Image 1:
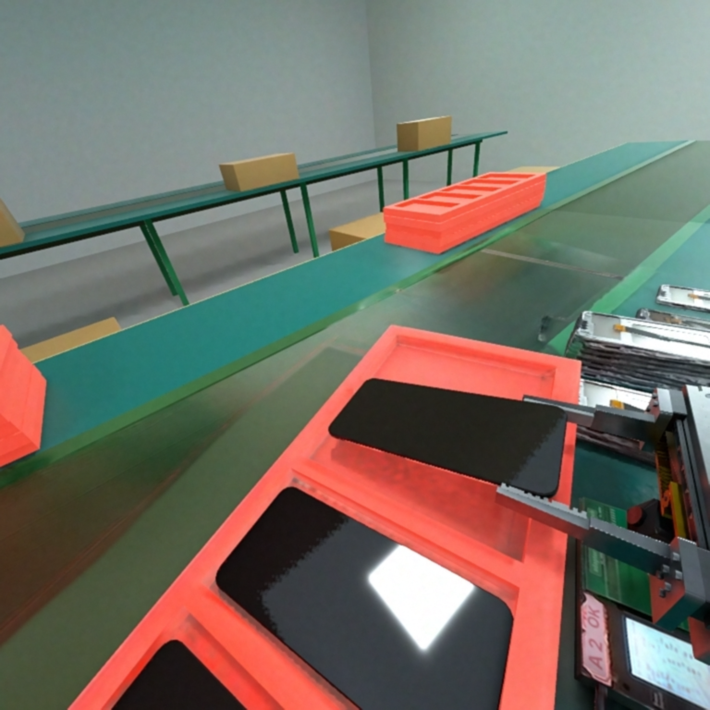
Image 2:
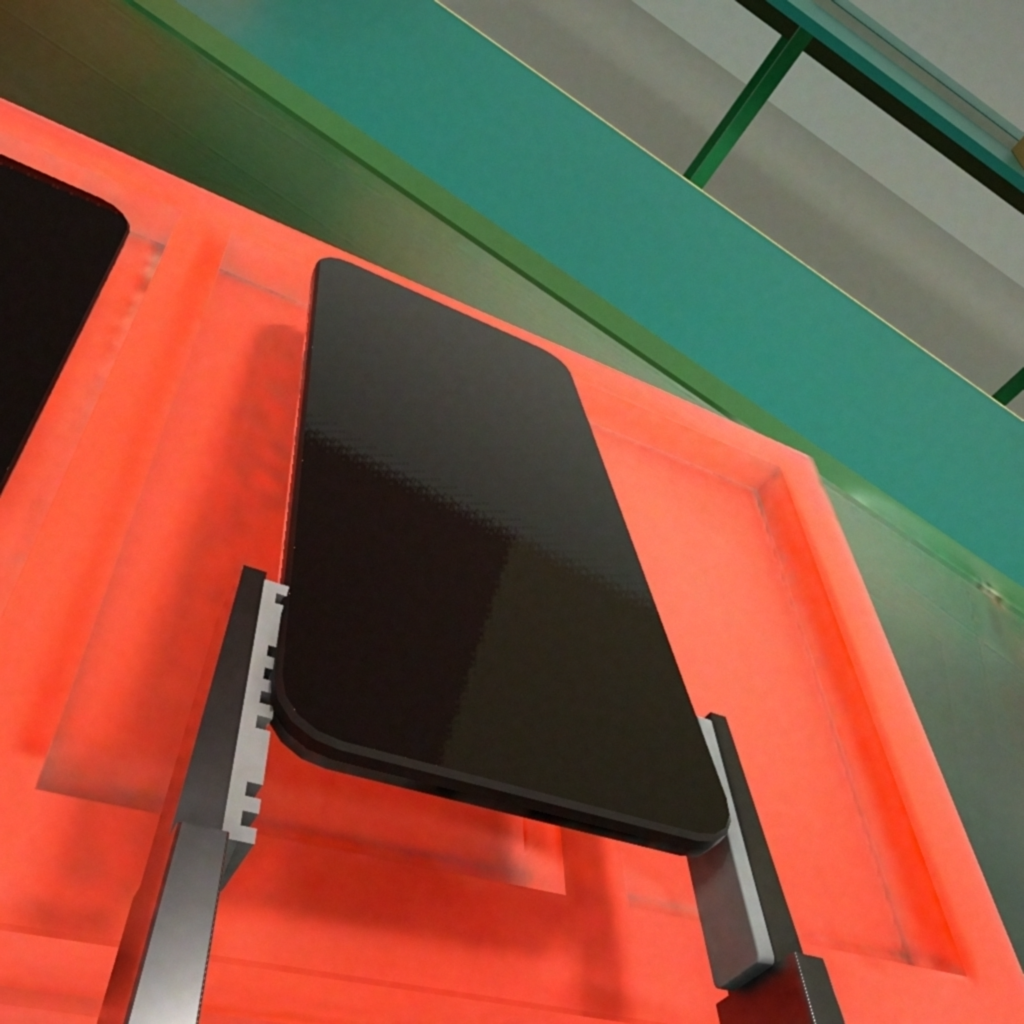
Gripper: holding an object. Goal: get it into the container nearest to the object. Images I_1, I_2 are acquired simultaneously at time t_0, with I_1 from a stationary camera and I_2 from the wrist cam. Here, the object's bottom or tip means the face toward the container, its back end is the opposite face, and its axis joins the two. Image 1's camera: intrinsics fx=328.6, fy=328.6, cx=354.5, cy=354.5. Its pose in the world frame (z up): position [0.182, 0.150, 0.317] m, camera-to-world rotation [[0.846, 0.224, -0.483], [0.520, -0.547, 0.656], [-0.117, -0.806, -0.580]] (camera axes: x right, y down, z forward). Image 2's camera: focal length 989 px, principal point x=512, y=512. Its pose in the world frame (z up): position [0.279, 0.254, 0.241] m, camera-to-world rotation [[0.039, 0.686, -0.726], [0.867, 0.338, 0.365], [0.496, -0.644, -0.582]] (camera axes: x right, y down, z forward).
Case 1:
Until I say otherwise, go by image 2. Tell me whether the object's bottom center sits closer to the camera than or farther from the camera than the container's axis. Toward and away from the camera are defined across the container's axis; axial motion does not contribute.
Closer
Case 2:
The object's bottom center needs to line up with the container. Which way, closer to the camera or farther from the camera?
Farther
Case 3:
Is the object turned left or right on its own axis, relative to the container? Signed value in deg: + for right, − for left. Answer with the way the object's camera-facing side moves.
0
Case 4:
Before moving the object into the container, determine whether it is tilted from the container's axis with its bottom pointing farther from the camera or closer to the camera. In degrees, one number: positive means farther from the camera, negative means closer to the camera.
-8
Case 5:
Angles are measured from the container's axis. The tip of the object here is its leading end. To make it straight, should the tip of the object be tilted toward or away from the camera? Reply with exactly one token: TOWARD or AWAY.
AWAY
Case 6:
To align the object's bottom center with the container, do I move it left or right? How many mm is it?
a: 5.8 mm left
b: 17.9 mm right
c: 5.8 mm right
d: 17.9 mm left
d
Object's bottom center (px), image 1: x=436, y=426
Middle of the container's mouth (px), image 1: x=416, y=452
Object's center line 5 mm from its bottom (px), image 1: x=435, y=421
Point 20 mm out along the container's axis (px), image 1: x=416, y=435
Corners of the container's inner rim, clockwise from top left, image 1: x=355, y=388, x=545, y=449, x=523, y=564, x=298, y=454
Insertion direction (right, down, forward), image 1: [0.12, 0.81, 0.58]
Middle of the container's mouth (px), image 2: x=362, y=497
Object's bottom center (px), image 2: x=463, y=494
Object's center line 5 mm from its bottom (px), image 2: x=474, y=476
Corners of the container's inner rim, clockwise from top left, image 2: x=230, y=226, x=519, y=358, x=562, y=907, x=32, y=788
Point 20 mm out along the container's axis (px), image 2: x=400, y=436
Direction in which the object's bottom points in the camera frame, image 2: [-0.47, 0.75, 0.46]
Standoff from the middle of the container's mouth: 20.0 mm
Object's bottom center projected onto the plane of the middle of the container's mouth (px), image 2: x=421, y=552
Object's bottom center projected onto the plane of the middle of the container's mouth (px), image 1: x=435, y=443
